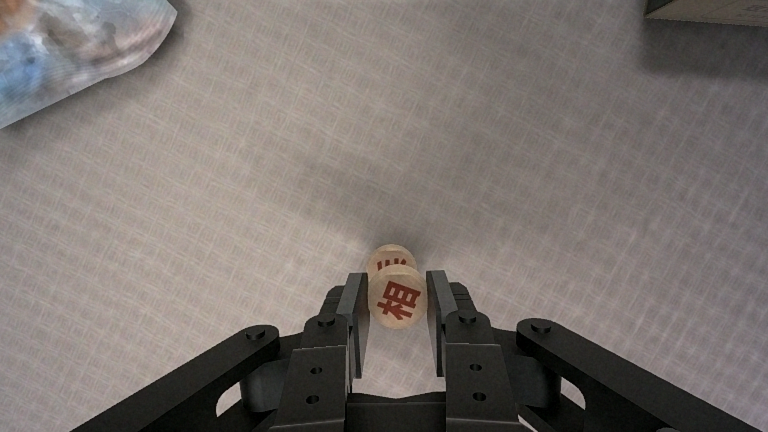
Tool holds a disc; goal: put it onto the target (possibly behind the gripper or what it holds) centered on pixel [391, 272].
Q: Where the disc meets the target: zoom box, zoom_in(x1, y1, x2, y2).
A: zoom_in(360, 230, 470, 340)
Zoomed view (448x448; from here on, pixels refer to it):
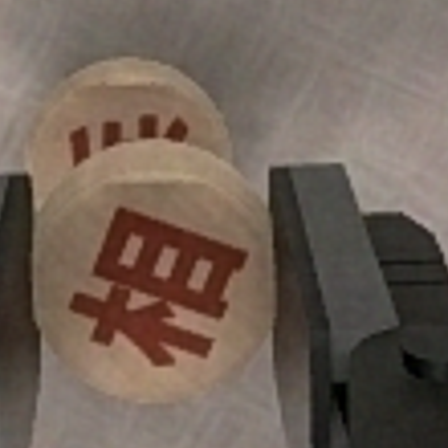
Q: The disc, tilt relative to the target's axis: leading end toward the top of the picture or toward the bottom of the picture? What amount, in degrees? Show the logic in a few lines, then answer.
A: Leading end at (154, 247)
10 mm back along its center line: (154, 289)
If it were straight, that would be at (155, 279)
The difference has a component of 10.6 px toward the bottom of the picture
At about 10.41 px/mm, that's 10.6 / 10.41 = 1.0 mm
Its rear end leans asin(1.0 / 10) = 6° that way, so its leading end points toward the top of the picture
=> 6 degrees up
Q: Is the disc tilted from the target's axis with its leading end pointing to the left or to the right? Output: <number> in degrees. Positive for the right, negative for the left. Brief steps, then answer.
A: Leading end at (154, 247)
10 mm back along its center line: (154, 289)
If it were straight, that would be at (155, 279)
The difference has a component of 1.3 px to the left
At about 10.75 px/mm, that's 1.3 / 10.75 = 0.1 mm
Its rear end leans asin(0.1 / 10) = 1° that way, so its leading end points to the right
=> +1
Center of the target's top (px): (128, 173)
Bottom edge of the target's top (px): (128, 270)
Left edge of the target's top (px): (28, 172)
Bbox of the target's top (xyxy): [29, 75, 227, 269]
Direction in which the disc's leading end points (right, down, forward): [0.03, -0.22, 0.98]
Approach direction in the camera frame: [0.02, -0.12, 0.99]
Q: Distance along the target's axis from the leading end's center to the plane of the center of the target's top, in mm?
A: Unclear when looking along the axis: about 26 to 46 mm. A look from the side would help.
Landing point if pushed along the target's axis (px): (149, 173)
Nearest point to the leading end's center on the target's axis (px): (129, 247)
